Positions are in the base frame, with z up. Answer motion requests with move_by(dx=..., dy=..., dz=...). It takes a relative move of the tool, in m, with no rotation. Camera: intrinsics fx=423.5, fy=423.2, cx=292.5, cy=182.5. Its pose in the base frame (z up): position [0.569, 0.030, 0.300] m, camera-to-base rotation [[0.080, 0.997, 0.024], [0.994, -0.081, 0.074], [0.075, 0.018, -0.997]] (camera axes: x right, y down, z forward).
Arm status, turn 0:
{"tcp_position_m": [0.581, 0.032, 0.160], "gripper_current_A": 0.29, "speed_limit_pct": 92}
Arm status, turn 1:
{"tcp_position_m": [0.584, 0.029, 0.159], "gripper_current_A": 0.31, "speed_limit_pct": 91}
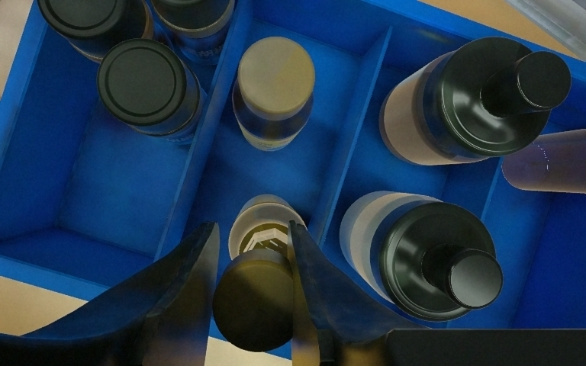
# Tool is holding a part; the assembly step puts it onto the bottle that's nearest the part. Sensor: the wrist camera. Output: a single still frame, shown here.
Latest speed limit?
91%

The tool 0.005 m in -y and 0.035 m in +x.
move_by(dx=0.035, dy=-0.005, dz=0.000)

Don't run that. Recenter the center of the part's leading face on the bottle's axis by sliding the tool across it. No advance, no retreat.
move_by(dx=-0.006, dy=0.004, dz=0.000)

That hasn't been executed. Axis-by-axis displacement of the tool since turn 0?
[0.003, -0.003, -0.001]
